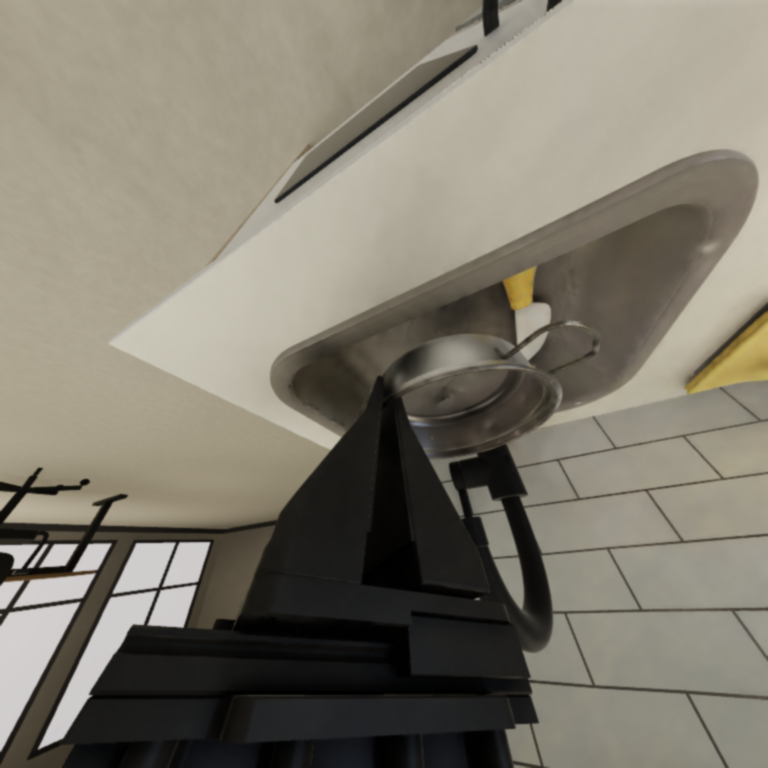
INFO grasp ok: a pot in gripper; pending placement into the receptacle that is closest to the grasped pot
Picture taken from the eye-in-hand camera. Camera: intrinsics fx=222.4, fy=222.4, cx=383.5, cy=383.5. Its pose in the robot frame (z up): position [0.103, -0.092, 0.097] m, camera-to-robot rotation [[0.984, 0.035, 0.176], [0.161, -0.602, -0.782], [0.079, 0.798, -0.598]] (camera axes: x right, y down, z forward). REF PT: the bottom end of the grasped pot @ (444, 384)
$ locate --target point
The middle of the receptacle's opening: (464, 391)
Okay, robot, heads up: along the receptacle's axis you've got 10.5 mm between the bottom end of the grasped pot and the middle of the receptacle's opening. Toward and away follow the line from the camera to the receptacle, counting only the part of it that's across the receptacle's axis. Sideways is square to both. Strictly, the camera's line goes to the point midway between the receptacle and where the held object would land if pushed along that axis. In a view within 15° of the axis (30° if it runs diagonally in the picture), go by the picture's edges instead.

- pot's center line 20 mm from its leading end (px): (453, 412)
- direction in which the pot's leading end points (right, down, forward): [-0.07, -0.79, 0.61]
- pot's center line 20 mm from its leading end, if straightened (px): (453, 412)
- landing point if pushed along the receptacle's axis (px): (440, 371)
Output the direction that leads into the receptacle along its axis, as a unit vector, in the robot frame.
[0.00, 0.00, -1.00]
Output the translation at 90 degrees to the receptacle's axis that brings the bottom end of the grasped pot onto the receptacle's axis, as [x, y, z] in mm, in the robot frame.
[26.8, -21.5, 0.0]
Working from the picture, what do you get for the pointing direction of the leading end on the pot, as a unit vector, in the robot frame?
[0.01, -0.01, -1.00]
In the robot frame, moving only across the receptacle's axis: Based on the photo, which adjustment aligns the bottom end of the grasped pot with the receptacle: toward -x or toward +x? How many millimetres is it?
27 mm +x
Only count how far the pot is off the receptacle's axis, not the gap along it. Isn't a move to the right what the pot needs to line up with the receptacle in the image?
Yes
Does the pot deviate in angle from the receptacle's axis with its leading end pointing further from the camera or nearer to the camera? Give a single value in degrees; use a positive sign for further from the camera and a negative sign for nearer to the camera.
1
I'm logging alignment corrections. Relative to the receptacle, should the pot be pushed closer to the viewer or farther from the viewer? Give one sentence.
It should be pushed farther from the viewer.
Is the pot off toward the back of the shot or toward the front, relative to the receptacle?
Toward the front
